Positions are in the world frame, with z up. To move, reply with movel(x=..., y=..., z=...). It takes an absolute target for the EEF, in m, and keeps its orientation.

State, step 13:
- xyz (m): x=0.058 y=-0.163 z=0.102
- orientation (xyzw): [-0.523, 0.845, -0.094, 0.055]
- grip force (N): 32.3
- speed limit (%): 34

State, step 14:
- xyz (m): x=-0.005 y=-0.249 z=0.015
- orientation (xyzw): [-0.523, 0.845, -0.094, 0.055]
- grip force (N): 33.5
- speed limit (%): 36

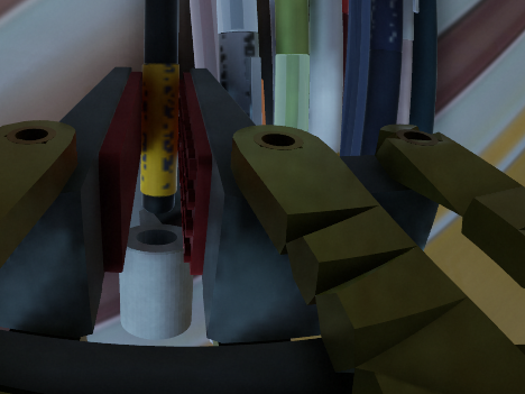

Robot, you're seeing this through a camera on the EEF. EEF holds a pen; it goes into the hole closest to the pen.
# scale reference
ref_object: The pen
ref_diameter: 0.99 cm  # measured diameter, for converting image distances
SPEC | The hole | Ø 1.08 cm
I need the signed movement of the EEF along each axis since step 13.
x=-0.063 y=-0.086 z=-0.087

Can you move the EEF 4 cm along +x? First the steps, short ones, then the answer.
Now at x=-0.005 y=-0.249 z=0.015
Move by x=0.040 y=0.000 z=0.000
x: -0.005 + 0.040 = 0.035
y: -0.249 + 0.000 = -0.249
z: 0.015 + 0.000 = 0.015
Final answer: movel(x=0.035, y=-0.249, z=0.015)
